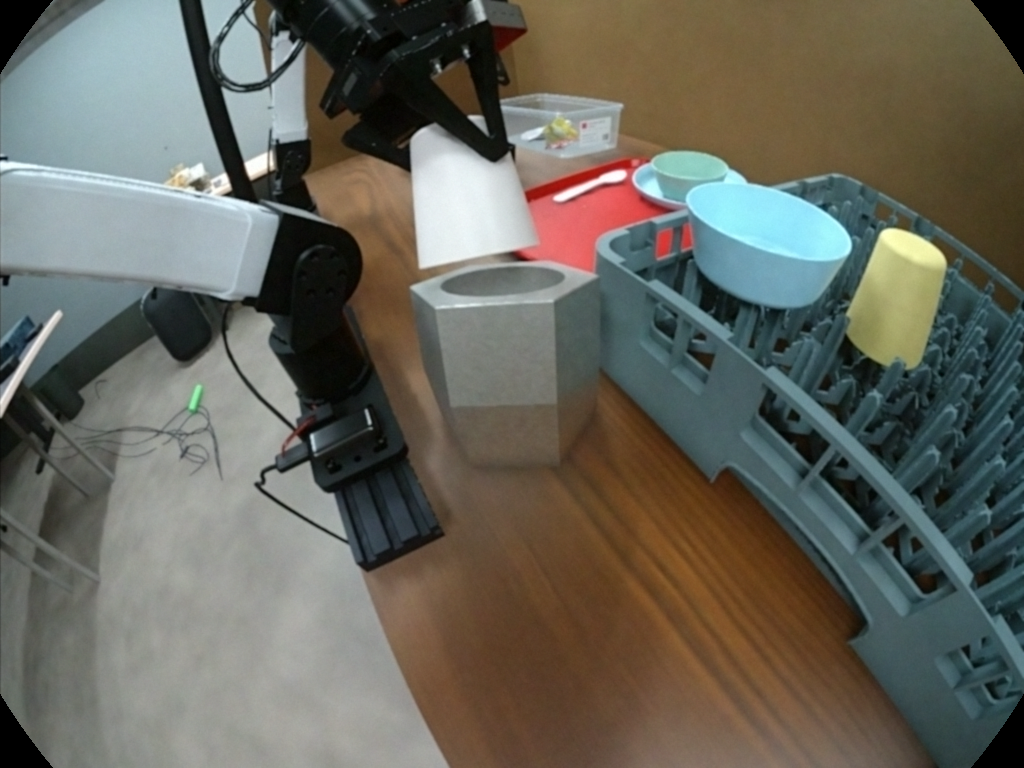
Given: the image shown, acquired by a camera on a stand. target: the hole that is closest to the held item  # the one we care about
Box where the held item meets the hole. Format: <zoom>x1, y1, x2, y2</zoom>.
<zoom>370, 60, 620, 310</zoom>
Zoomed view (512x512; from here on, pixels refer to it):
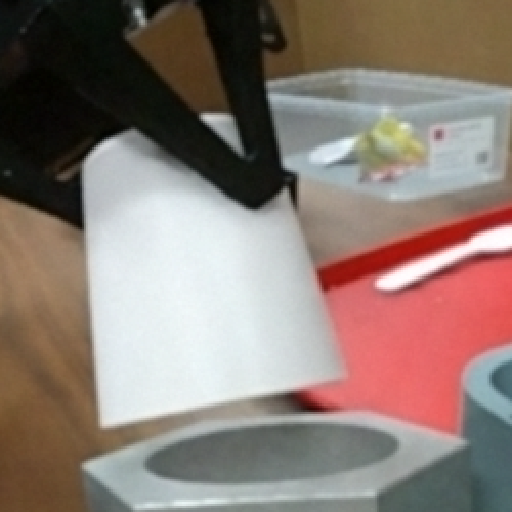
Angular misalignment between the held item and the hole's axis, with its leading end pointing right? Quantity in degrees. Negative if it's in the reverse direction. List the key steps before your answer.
Leading end at x=224, y=402
50 mm back along its center line: x=193, y=245
If it were straight, that would be at x=209, y=240
The difference has a component of 17.3 px left
At about 3.37 px/mm, that's 17.3 / 3.37 = 5.1 mm
Its tail end leans asin(5.1 / 50) = 6° that way, so its leading end points right
Answer: 6
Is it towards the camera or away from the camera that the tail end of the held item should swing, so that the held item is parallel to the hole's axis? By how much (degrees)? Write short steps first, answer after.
If it were straight, the held item would be seen about 80° from end-on
It's seen about 89° from end-on
Its tail end leans 89 - 80 = 9° away from the camera, so its leading end points towards the camera
Answer: 9° towards
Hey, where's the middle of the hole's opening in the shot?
x=271, y=448
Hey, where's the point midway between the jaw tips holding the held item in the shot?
x=207, y=227
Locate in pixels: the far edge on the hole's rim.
x=266, y=423
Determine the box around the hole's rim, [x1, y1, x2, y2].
[143, 421, 400, 484]
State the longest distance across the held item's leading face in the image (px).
250
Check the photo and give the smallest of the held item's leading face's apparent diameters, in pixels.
4
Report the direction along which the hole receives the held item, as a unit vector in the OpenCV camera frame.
[0.07, 0.88, 0.47]
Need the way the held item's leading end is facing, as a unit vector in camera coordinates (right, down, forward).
[0.18, 0.93, 0.32]
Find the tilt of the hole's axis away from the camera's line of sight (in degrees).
77
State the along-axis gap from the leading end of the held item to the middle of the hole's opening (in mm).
16.0
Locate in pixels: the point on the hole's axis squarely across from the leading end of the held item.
x=267, y=398
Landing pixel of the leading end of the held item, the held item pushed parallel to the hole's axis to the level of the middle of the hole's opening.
x=229, y=453
